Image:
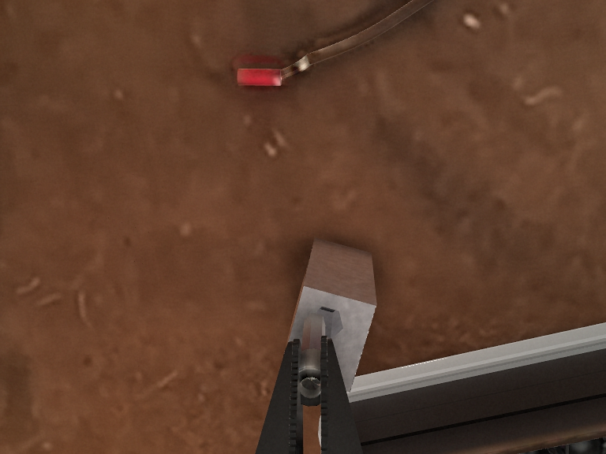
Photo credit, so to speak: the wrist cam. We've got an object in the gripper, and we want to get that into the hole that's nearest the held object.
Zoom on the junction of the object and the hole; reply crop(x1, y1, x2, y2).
crop(240, 260, 380, 400)
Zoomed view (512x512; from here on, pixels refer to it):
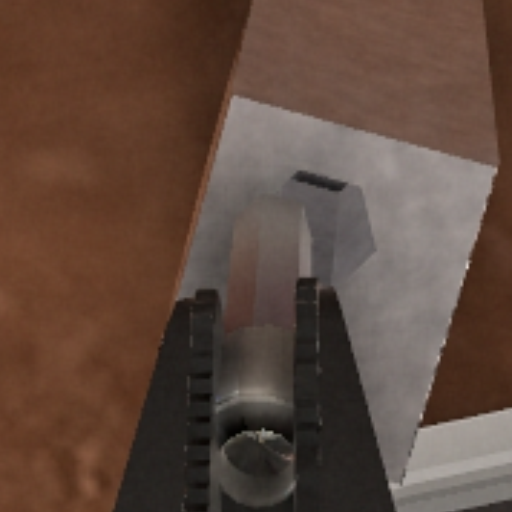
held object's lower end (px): [273, 229]
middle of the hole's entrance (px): [314, 232]
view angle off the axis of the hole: 22 deg
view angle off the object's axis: 23 deg
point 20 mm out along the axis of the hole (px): [298, 382]
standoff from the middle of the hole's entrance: 2 mm
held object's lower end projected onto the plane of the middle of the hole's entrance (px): [274, 218]
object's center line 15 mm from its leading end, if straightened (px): [256, 338]
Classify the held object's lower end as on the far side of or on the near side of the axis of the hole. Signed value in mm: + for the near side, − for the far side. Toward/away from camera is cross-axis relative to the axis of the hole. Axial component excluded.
1
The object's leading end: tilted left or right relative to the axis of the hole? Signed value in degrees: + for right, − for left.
-2
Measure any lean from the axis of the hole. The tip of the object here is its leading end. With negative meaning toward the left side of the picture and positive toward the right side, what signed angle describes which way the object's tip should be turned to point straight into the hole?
+2°
